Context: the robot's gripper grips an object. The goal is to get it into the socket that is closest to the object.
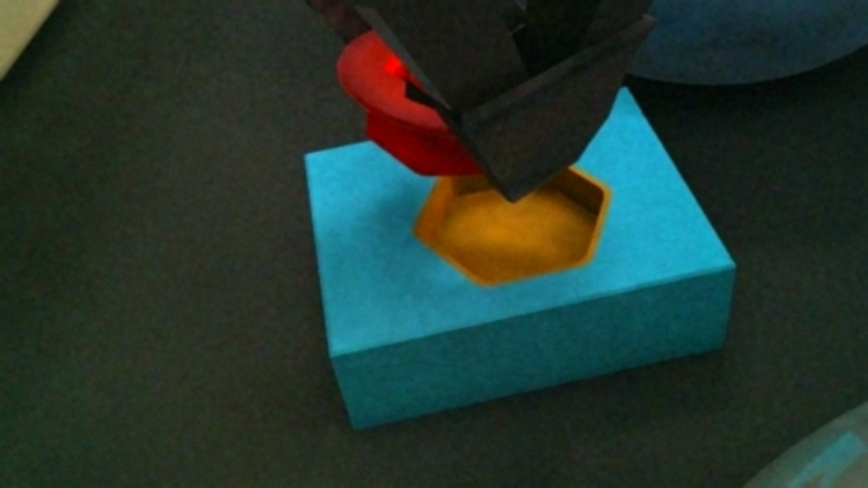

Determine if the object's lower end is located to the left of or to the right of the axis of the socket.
Left
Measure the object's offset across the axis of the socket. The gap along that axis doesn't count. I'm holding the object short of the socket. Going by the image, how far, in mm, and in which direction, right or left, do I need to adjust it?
9.4 mm, right
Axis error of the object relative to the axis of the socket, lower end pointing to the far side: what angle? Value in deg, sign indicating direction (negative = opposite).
-7.0
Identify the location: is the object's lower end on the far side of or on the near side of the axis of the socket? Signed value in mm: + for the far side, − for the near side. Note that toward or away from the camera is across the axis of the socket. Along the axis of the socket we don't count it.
0.6
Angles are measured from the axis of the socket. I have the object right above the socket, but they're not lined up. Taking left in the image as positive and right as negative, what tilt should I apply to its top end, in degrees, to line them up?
13.3°
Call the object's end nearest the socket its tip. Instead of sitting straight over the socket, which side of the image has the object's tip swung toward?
Left
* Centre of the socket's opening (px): (512, 211)
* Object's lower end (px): (448, 136)
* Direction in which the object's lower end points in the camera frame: [-0.11, 0.79, 0.60]
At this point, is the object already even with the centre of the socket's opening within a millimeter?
No
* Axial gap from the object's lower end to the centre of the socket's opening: 17.5 mm
